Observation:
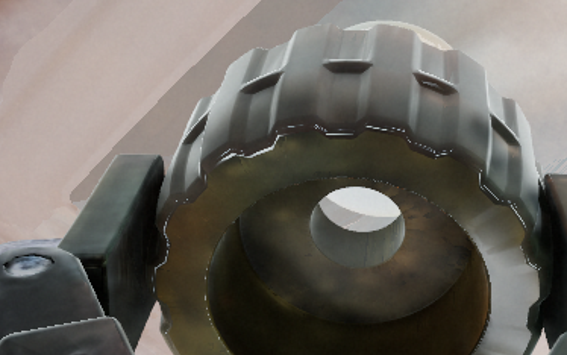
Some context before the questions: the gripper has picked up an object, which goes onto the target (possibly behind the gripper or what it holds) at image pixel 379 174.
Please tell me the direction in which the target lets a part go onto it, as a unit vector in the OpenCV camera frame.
[0.02, -0.61, 0.80]
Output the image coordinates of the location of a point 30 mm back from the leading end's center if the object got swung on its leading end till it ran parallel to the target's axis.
[345, 311]
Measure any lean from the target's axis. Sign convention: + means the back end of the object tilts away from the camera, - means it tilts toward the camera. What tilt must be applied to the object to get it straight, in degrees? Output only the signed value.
+6
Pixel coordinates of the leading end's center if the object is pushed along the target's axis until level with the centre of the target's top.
[364, 172]
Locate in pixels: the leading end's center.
[362, 191]
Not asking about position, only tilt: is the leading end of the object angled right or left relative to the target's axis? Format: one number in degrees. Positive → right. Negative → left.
-1
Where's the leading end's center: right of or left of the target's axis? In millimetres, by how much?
left, 2.6 mm
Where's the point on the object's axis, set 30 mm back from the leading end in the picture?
[349, 294]
